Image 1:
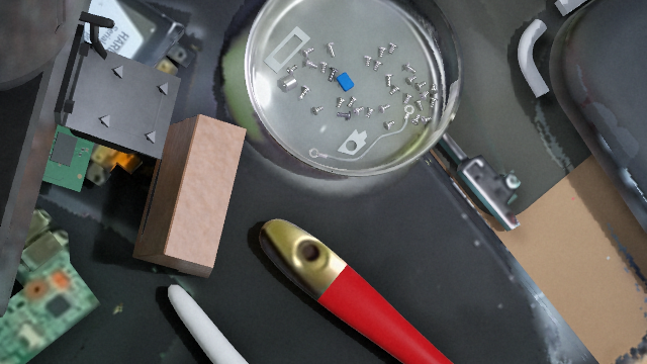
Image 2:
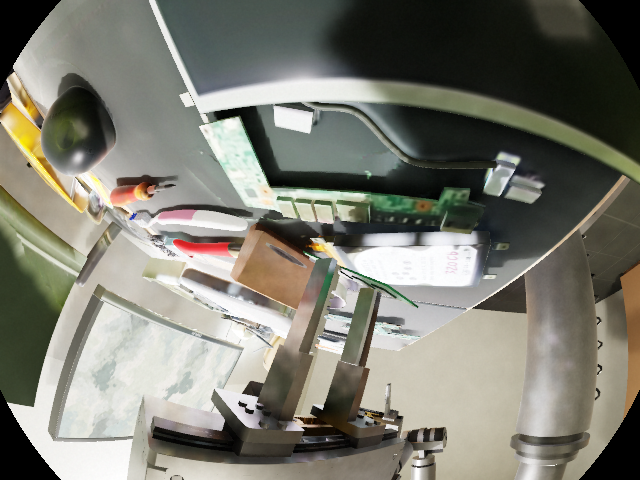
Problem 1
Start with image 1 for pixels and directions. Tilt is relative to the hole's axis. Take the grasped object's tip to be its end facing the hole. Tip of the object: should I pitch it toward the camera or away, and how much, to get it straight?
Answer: Toward, 3.3°

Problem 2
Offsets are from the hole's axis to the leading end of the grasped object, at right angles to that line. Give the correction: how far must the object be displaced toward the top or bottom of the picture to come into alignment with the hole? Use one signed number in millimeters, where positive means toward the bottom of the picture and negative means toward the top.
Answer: +8.4 mm

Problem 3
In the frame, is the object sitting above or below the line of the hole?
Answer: Above

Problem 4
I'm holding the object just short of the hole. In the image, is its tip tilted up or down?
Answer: Down

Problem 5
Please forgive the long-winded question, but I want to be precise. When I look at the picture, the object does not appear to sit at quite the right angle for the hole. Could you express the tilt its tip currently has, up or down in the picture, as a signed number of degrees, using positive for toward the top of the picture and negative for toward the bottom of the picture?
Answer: -1.7°

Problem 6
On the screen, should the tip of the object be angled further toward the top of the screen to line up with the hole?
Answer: Yes

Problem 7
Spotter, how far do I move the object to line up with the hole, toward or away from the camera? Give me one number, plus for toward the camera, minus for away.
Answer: +6.2 mm
